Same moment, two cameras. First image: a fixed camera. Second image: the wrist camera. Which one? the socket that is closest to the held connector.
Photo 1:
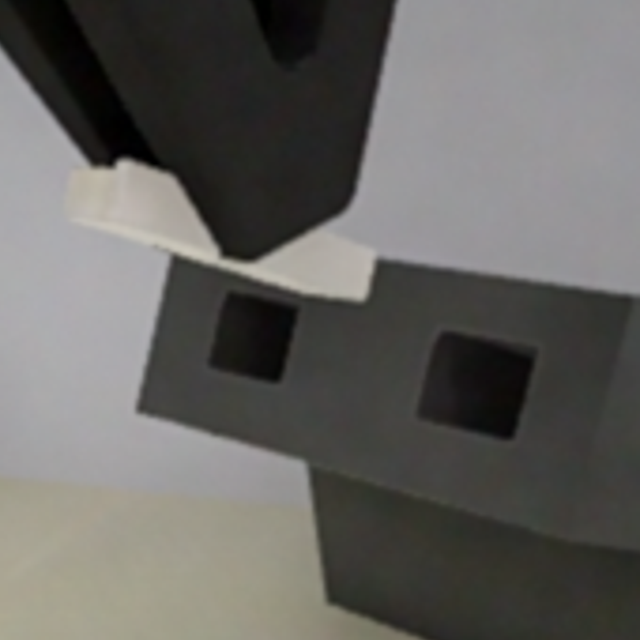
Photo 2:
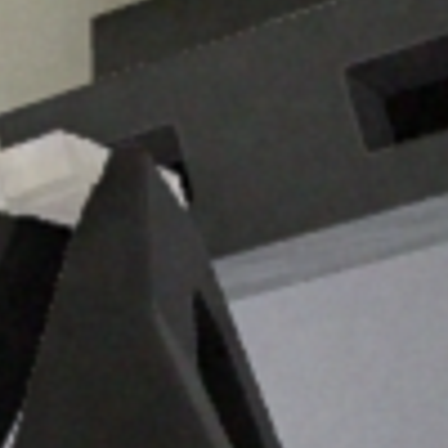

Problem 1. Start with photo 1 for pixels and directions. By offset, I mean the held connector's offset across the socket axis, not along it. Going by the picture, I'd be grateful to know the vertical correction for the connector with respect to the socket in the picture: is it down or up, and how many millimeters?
Down, 6.6 mm
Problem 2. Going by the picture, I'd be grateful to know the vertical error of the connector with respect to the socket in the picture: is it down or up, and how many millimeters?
Up, 6.6 mm
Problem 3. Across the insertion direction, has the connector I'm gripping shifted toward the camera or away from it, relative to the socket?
It has shifted away from the camera.
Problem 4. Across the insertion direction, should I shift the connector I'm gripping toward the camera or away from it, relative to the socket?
I should shift it toward the camera.
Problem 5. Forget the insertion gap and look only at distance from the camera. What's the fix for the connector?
Move it toward the camera.
